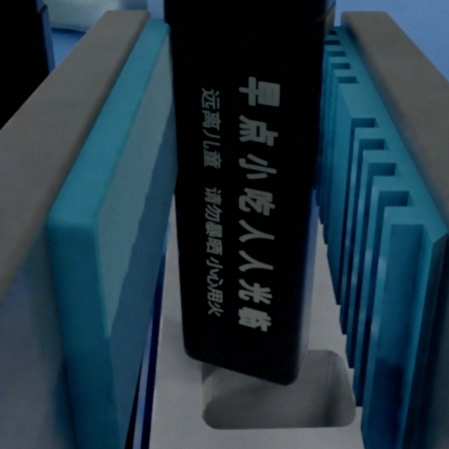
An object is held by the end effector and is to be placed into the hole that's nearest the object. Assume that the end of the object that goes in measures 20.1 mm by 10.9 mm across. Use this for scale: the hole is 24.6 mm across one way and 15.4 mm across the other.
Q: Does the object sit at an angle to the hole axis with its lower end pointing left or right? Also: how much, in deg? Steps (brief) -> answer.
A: Lower end at (246, 349)
50 mm back along its center line: (248, 87)
If it were straight, that would be at (256, 80)
The difference has a component of 6.3 px left
At about 7.53 px/mm, that's 6.3 / 7.53 = 0.8 mm
Its back end leans asin(0.8 / 50) = 1° that way, so its lower end points right
=> 1 degree right
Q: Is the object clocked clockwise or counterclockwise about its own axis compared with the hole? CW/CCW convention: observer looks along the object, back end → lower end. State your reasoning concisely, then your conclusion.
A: Across its lower end, its midline runs from (191, 334) to (303, 365)
Matched to the hole, that would run from (186, 351) to (304, 347)
So it's rolled about 22° clockwise
=> clockwise
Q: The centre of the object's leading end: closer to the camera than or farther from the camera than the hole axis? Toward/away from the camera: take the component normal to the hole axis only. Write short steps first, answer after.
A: Lower end at (246, 349), hole at (276, 386)
Gap along the axis ≈ 2.2 mm
Pushed straight in, it lands at (245, 358)
Its miss has a component of 25.7 px farther from the camera
Scale that way ≈ 4.83 px/mm
Offset = 25.7 / 4.83 = 5.3 mm
=> farther
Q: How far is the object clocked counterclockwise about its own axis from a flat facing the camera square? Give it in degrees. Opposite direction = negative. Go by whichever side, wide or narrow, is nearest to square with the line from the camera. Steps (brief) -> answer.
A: Across its lower end, its midline runs from (191, 334) to (303, 365)
Square to the camera, that would run from (187, 348) to (305, 350)
So it's rolled about 18° clockwise
=> -18
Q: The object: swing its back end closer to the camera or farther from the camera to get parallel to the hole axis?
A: farther
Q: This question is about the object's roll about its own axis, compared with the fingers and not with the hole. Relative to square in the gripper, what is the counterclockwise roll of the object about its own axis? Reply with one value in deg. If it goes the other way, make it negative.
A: -19
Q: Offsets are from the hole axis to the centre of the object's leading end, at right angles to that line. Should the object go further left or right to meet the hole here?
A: right
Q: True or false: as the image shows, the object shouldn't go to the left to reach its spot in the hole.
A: True
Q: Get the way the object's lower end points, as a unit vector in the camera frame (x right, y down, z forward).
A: [0.00, 0.87, 0.50]
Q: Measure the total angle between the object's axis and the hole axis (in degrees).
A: 3
